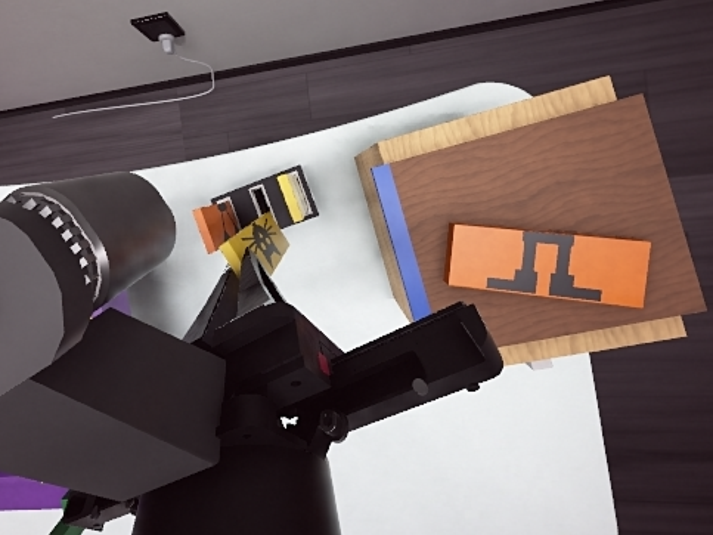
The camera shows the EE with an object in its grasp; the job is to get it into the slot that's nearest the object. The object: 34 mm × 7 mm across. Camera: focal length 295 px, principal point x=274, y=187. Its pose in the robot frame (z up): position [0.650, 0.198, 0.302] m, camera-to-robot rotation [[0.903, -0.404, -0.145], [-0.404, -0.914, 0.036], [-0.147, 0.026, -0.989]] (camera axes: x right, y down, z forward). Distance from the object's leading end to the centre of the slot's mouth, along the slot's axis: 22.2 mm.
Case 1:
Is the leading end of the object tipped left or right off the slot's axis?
right
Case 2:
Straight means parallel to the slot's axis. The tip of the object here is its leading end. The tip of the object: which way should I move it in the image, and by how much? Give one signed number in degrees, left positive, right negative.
5°
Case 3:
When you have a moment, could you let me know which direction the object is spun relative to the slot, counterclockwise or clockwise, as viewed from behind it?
Counterclockwise
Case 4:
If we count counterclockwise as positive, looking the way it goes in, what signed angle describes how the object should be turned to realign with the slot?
-11°
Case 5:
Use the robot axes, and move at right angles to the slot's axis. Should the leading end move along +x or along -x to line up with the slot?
-x
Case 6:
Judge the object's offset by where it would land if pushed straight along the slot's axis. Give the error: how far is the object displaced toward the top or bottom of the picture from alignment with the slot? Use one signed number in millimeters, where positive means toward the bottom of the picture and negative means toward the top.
+17.2 mm
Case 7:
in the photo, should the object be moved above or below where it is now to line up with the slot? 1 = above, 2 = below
1
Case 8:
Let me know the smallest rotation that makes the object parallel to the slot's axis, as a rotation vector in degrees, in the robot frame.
[-2, 6, 0]
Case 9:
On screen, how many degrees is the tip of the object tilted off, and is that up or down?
4°, up
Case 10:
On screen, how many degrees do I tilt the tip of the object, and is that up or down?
4°, down
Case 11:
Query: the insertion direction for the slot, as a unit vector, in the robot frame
[0.00, 0.00, -1.00]
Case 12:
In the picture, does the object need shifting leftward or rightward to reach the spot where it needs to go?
It needs shifting leftward.
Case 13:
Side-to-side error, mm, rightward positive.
15.5 mm
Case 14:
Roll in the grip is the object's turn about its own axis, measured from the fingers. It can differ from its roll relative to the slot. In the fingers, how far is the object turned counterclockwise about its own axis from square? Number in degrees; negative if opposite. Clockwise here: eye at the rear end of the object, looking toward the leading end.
0
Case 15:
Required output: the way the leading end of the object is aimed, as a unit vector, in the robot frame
[0.11, 0.04, -0.99]
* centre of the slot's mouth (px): x=263, y=207
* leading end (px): x=276, y=230
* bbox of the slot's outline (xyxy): [251, 186, 275, 228]
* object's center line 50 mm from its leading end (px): x=260, y=247
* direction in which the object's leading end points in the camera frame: [0.23, -0.10, 0.97]
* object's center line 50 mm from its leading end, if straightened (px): x=266, y=242
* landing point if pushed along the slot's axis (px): x=279, y=226
